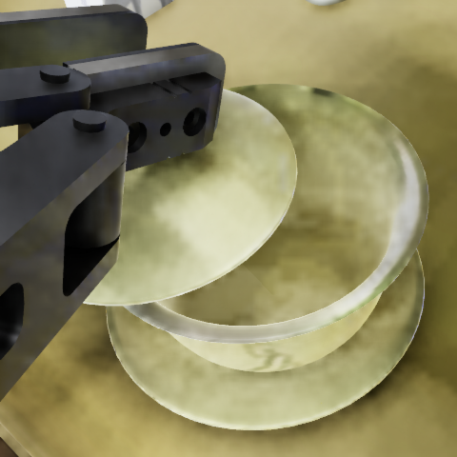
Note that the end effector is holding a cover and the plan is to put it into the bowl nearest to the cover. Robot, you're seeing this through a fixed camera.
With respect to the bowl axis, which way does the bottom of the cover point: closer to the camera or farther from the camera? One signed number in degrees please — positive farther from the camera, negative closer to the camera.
-1

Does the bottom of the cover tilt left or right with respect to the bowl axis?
Right

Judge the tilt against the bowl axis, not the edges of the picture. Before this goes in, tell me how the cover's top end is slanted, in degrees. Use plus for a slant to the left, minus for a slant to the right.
+2°

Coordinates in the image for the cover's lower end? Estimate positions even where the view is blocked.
[149, 183]

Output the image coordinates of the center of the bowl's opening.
[252, 193]

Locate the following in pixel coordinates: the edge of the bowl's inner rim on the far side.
[222, 94]

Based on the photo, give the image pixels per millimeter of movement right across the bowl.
3.8

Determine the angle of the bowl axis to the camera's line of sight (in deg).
43°

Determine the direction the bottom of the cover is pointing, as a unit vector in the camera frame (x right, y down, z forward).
[0.10, 0.65, 0.75]

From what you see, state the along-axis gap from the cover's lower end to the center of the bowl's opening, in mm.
9 mm

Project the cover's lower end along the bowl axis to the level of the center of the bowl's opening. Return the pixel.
[157, 207]

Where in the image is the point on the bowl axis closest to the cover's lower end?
[248, 168]

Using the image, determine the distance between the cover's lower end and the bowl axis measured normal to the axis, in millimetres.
25 mm
